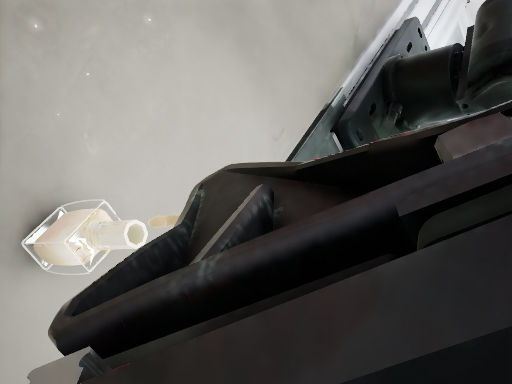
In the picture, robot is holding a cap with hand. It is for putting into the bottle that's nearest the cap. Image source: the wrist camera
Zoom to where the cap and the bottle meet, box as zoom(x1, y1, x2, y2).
zoom(30, 110, 250, 330)
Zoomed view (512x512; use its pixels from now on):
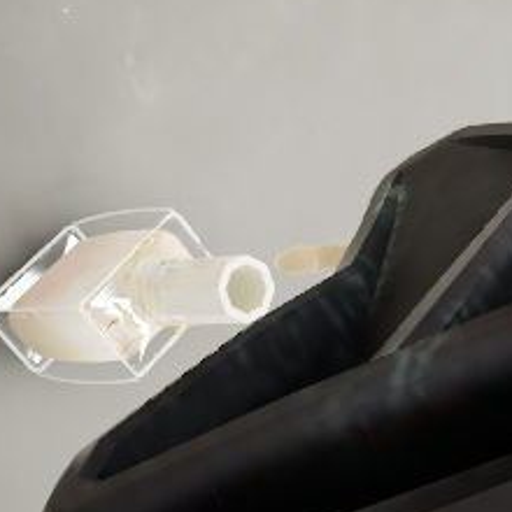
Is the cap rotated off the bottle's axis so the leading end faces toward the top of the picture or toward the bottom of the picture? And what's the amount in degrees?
0 degrees
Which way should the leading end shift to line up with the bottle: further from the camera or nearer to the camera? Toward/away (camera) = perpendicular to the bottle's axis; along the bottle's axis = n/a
Further
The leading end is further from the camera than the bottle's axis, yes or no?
No
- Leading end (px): (280, 260)
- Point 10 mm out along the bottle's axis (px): (284, 287)
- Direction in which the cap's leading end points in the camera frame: [-0.73, 0.08, 0.68]
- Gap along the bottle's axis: 28.6 mm
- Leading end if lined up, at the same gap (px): (361, 283)
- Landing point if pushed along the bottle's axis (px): (167, 268)
